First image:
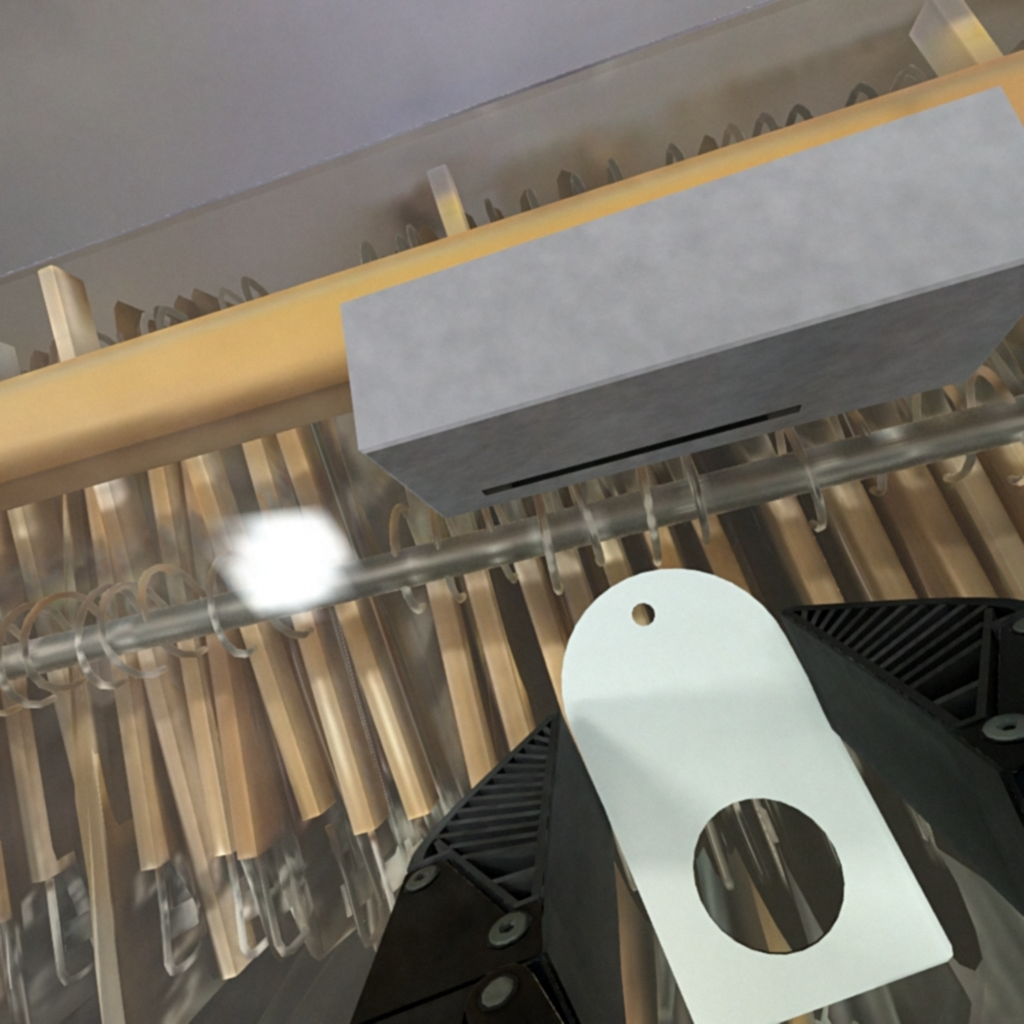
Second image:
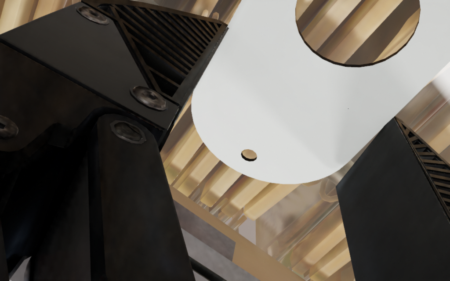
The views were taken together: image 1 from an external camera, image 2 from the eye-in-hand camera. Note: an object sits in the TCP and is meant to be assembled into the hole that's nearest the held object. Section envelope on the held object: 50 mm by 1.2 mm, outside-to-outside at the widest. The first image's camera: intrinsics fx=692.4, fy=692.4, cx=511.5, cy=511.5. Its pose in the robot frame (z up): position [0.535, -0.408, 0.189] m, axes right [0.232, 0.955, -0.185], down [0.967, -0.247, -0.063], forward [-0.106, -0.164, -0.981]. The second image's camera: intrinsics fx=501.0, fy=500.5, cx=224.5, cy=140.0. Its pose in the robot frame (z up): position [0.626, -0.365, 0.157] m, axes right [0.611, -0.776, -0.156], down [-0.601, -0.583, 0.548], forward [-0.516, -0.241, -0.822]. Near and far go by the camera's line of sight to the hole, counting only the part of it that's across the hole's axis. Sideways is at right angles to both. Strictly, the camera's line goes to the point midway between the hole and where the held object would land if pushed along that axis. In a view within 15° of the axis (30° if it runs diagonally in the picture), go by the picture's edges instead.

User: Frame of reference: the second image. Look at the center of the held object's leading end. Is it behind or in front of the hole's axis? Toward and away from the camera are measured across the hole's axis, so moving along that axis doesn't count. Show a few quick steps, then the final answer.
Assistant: The second image: leading end at (237, 169), hole at (157, 241)
The first image: leading end at (626, 579), hole at (635, 452)
Let g be the gap along the axis, d the offset away from the second image's camera, and s the offset downward in the second image
s ≈ -3.6 mm
In the second image it looks 33.5 mm out along the axis: 0.56 g + 0.83 d + 0.02 s = 33.5
In the first image it looks 27.1 mm out along the axis: 0.93 g + 0.32 d - 0.16 s = 27.1
Solving: g = 19.0 mm, d = 27.6 mm
Answer: behind
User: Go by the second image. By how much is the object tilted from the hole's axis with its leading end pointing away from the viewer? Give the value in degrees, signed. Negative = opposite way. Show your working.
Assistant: If it were straight, the object would be seen about 46° from end-on
It's seen about 45° from end-on
Its back end leans 46 - 45 = 1° toward the viewer, so its leading end points away from the viewer
Answer: 1
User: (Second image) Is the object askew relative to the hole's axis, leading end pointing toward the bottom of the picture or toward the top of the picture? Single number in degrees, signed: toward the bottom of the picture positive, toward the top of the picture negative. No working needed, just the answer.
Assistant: 11
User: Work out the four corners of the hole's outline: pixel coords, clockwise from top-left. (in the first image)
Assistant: (509, 483), (769, 413), (767, 419), (512, 488)
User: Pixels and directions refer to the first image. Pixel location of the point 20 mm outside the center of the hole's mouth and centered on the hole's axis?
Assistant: (661, 548)
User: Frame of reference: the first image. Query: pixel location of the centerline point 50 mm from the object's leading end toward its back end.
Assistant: (731, 799)
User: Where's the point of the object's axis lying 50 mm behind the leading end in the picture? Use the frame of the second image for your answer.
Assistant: (321, 59)
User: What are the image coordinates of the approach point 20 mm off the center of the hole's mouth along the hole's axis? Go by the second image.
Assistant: (190, 218)
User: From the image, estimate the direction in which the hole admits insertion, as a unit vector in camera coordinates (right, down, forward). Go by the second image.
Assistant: [-0.56, 0.47, 0.68]
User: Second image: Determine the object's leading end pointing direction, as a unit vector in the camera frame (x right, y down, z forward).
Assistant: [-0.41, 0.60, 0.68]
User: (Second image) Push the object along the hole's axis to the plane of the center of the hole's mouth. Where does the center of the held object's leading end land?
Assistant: (205, 193)
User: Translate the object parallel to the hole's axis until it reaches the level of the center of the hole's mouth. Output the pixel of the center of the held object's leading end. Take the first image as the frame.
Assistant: (607, 501)
